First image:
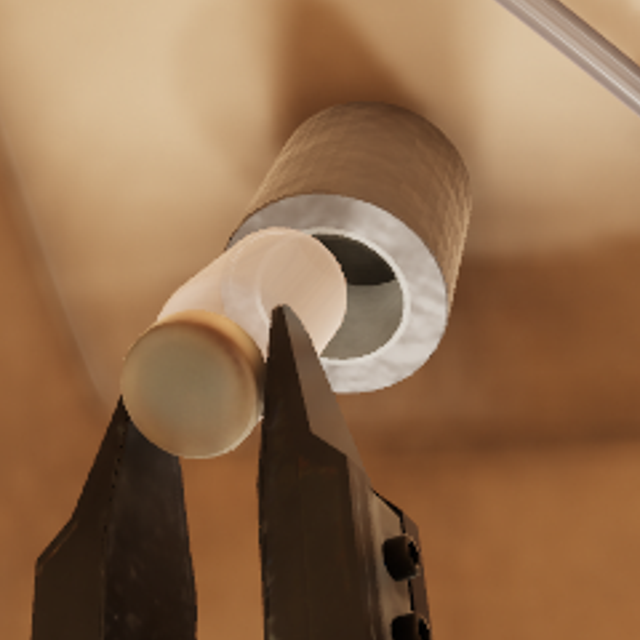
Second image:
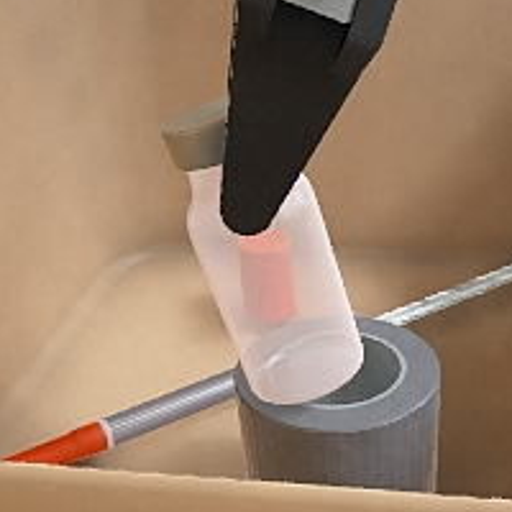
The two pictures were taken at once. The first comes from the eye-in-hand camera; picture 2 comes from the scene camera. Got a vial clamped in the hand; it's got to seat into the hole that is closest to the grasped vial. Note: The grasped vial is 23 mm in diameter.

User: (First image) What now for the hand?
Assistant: Tilt the vial's tail end 6° right and 14° to the far side, pivoting on its leading end. Move the vial 8 mm right. Then guide it straight in.
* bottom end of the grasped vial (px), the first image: (284, 289)
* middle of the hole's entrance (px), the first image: (331, 298)
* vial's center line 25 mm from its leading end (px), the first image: (244, 332)
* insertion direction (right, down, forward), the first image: [0.23, -0.52, 0.83]
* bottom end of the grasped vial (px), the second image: (309, 374)
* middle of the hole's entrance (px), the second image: (336, 367)
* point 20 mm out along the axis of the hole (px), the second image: (332, 278)
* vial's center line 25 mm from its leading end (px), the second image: (267, 258)
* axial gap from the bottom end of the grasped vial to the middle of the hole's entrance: 3 mm
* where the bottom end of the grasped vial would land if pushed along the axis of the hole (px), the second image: (310, 386)
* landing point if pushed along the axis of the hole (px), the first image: (288, 281)
